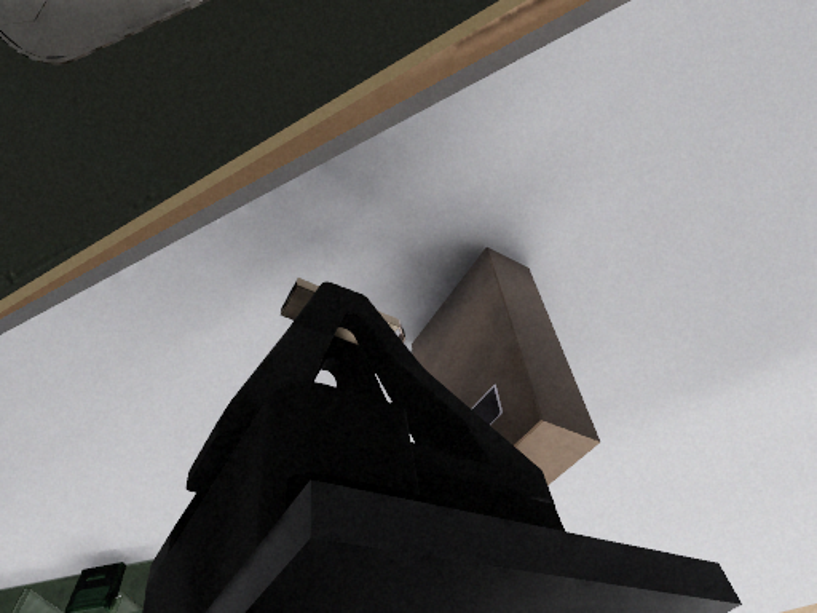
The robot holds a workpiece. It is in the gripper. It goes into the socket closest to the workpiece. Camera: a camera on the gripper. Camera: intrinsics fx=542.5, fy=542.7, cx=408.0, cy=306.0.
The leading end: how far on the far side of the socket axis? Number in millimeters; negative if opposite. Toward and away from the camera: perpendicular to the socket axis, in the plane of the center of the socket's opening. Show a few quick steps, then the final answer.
Leading end at (401, 341), socket at (479, 417)
Gap along the axis ≈ 26.7 mm
Pushed straight in, it lands at (471, 368)
Its miss has a component of 24.2 px further from the camera
Scale that way ≈ 1.64 px/mm
Offset = 24.2 / 1.64 = 14.8 mm
So: +14.8
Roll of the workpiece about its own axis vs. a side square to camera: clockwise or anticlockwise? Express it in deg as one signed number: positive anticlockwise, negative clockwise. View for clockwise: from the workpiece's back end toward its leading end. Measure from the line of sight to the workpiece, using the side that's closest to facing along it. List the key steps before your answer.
Across its leading end, its midline runs from (395, 349) to (407, 332)
Square to the camera, that would run from (396, 352) to (405, 330)
So it's rolled about 32° clockwise
So: -32
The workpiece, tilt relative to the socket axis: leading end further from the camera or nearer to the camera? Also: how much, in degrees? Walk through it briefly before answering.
If it were straight, the workpiece would be seen about 68° from end-on
It's seen about 68° from end-on
Its back end leans 68 - 68 = 0°
So: 0°
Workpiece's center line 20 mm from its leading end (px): (343, 318)
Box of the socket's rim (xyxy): [461, 386, 500, 447]
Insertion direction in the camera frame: [0.86, 0.36, 0.36]
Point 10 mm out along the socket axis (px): (452, 407)
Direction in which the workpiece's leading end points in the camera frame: [0.85, 0.37, 0.37]
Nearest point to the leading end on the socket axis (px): (403, 389)
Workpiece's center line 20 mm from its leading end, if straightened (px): (343, 318)
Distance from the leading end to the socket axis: 19.9 mm
